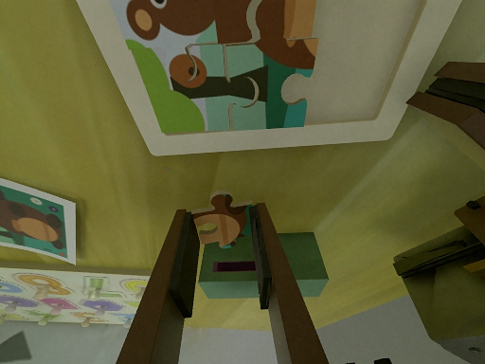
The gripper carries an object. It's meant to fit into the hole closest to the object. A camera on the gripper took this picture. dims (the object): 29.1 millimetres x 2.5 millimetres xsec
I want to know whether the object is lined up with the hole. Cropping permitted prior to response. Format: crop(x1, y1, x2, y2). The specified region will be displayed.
crop(160, 170, 310, 320)
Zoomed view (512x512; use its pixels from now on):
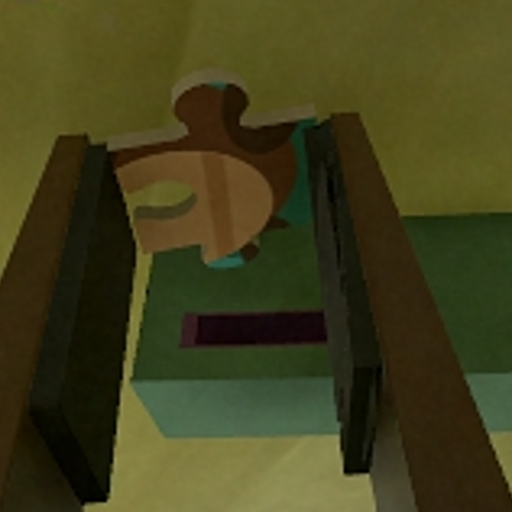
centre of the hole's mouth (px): (278, 328)
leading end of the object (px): (232, 260)
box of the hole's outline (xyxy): [194, 311, 363, 345]
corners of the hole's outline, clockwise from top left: (198, 315), (360, 311), (363, 341), (194, 345)
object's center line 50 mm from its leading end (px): (207, 75)
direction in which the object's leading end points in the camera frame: [0.01, 0.72, 0.69]
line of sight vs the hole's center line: 24°
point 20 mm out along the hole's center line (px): (269, 278)
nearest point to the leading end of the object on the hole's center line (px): (270, 286)
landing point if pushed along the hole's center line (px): (243, 303)

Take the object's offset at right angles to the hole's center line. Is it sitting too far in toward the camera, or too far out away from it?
Too far out away from it

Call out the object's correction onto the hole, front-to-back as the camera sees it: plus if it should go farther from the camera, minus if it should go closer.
-7 mm

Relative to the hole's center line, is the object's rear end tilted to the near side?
yes

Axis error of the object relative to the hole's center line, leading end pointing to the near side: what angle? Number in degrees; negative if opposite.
-3

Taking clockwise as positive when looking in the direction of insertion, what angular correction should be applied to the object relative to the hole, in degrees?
12°

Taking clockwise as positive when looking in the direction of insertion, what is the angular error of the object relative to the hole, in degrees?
-12°

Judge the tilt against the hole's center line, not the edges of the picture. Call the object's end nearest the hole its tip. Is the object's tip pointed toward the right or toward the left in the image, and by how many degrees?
Toward the left, 3°

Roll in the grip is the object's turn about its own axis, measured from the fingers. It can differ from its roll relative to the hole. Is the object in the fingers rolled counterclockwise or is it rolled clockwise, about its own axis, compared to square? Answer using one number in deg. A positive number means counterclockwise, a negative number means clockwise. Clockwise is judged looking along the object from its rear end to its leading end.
+6
